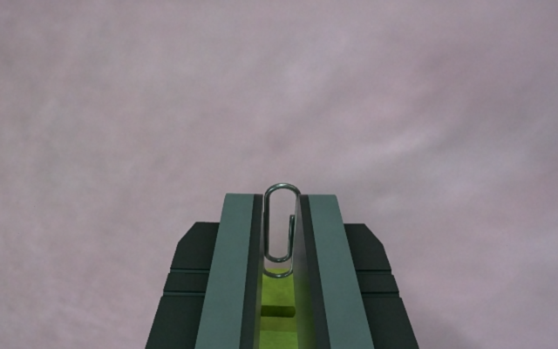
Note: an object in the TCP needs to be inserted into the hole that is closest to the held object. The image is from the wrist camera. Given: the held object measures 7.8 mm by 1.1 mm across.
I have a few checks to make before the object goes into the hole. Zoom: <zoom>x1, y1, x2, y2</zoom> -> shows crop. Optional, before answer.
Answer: <zoom>160, 169, 340, 349</zoom>
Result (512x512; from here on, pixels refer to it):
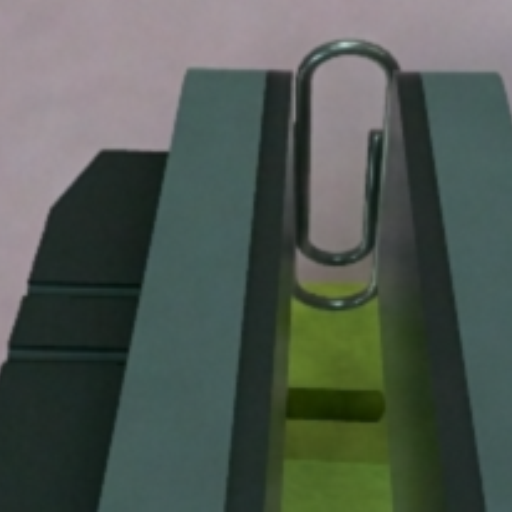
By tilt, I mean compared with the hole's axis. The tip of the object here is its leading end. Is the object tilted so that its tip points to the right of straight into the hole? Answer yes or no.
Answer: no
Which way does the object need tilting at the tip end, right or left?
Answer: Right
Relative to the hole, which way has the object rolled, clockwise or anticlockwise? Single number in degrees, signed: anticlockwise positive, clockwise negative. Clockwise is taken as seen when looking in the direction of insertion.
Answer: 9
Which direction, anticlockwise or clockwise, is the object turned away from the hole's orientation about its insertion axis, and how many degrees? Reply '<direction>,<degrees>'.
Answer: anticlockwise,9
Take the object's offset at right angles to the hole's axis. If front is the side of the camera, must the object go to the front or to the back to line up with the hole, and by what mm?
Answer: To the front, 2.0 mm.
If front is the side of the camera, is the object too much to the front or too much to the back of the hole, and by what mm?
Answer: Too much to the back, 2.0 mm.
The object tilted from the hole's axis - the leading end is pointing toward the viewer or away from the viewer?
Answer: away
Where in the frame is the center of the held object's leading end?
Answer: [332, 308]
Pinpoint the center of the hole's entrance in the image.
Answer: [328, 404]
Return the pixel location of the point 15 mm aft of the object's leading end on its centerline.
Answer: [338, 183]
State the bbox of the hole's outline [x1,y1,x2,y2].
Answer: [273, 387, 385, 422]
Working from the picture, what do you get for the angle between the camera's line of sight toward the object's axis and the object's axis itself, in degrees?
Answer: 34
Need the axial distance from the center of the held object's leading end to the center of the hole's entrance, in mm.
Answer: 9.3
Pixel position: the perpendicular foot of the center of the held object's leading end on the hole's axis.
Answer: [304, 341]
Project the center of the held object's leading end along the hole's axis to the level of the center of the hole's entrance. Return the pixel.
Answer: [354, 371]
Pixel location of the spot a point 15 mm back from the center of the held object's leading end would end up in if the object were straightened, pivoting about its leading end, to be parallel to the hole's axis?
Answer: [290, 184]
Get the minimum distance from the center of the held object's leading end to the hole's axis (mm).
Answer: 3.6
